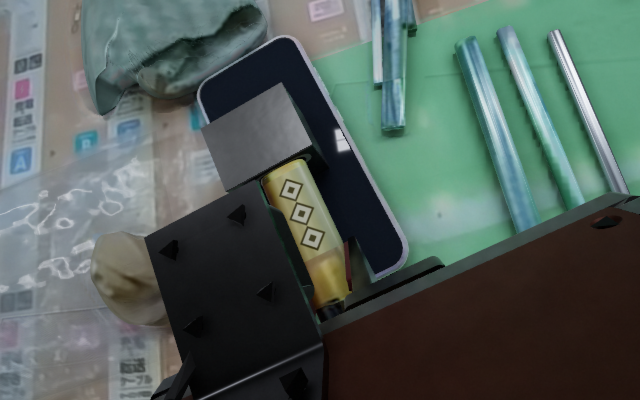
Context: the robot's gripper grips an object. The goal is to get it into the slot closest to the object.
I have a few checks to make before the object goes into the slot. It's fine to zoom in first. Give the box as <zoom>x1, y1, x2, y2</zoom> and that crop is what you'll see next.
<zoom>180, 130, 410, 360</zoom>
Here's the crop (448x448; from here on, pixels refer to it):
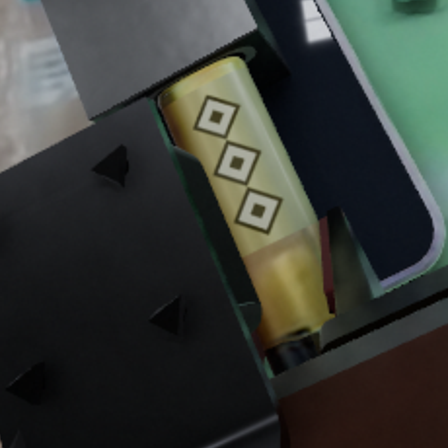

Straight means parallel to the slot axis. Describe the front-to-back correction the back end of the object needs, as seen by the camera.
Leaning toward the camera

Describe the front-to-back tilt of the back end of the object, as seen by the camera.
Leaning away from the camera

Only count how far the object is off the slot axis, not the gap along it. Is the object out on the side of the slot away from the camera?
No

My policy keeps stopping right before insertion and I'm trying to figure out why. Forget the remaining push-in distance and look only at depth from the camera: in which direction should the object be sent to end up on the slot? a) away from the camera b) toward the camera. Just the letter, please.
a

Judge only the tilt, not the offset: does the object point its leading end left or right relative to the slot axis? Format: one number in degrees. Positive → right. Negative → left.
1

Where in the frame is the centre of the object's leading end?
(198, 76)

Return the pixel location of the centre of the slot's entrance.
(199, 79)

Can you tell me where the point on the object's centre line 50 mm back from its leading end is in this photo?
(280, 259)

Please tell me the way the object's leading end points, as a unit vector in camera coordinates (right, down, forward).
[-0.41, -0.88, 0.24]

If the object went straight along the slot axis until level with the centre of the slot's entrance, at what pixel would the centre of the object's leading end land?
(195, 71)

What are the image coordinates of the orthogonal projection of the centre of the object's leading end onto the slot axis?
(202, 84)

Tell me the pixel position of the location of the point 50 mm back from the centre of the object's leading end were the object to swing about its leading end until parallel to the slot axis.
(281, 258)
